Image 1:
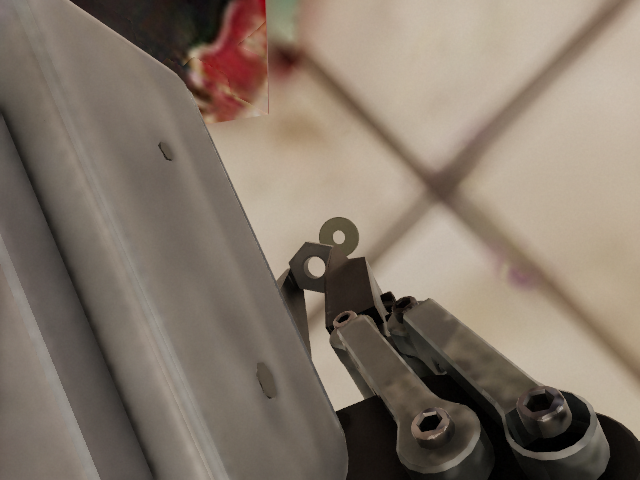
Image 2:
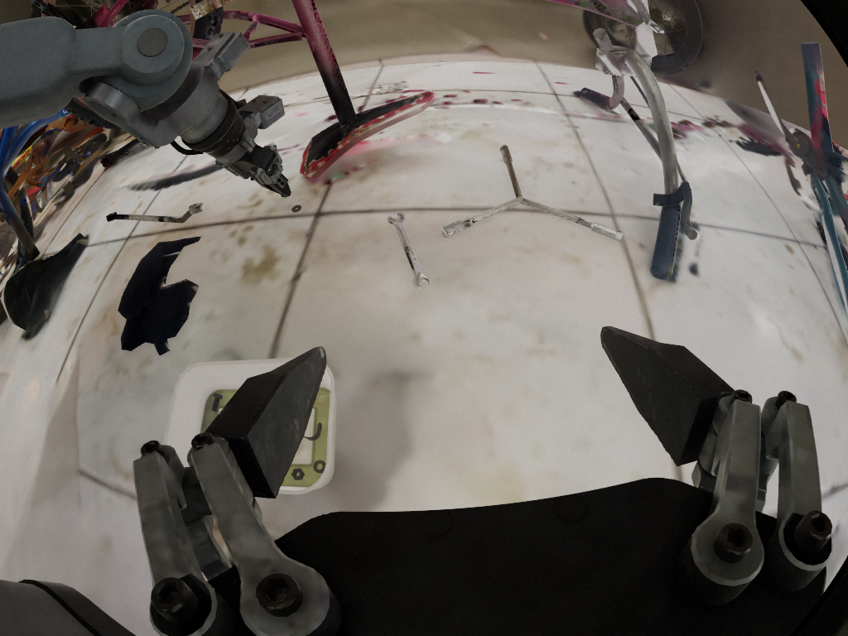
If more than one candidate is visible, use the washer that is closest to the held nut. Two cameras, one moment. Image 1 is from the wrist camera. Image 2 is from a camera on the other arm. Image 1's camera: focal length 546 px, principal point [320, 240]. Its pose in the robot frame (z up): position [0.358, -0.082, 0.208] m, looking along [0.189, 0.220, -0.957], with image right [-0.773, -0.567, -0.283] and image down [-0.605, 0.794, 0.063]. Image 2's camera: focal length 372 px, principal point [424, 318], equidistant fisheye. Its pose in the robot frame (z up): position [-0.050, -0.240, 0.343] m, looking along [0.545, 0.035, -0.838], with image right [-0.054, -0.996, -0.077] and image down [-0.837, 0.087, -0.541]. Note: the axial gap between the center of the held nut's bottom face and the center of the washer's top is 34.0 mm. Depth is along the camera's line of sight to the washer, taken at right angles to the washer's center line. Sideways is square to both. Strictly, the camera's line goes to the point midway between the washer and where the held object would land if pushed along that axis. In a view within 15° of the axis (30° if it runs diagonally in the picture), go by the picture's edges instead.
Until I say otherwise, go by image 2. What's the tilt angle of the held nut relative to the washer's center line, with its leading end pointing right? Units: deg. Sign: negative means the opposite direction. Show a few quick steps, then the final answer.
Leading end at [285, 194]
10 mm back along its center line: [284, 189]
If it were straight, that would be at [283, 189]
The difference has a component of 0.4 px right
At about 0.68 px/mm, that's 0.4 / 0.68 = 0.6 mm
Its tail end leans asin(0.6 / 10) = 3° that way, so its leading end points left
=> -3
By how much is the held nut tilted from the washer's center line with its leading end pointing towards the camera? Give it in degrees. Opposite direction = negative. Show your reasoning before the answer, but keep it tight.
If it were straight, the held nut would be seen about 58° from end-on
It's seen about 52° from end-on
Its tail end leans 58 - 52 = 6° towards the camera, so its leading end points away from the camera
=> -6
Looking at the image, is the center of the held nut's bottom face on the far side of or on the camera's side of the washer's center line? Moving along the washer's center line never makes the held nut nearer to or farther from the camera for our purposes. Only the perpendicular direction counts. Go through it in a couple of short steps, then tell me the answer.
Image 2: leading end at [285, 194], washer at [296, 208]
Image 1: leading end at [318, 265], washer at [338, 237]
Let g be the gap along the axis, d the offset away from image 2's camera, and s the offset to the right in image 2
s ≈ -6.8 mm
In image 2 it looks 25.8 mm out along the axis: 0.82 g + 0.57 d = 25.8
In image 1 it looks 8.4 mm out along the axis: 0.26 g + 0.87 d - 0.41 s = 8.4
Solving: g = 34.1 mm, d = -3.7 mm
=> Camera's side
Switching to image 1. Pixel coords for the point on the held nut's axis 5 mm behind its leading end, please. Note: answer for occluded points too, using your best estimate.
[315, 267]
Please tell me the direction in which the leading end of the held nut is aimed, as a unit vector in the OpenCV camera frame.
[0.17, -0.02, 0.98]
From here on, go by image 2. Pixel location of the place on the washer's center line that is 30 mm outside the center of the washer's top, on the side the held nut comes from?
[290, 193]
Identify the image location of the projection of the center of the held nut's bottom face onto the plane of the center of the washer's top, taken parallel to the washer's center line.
[292, 211]
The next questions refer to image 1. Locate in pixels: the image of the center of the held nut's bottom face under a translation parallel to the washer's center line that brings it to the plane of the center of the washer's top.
[343, 256]
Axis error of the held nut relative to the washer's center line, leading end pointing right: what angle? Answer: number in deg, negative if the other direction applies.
-6
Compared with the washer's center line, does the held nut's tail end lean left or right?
Right
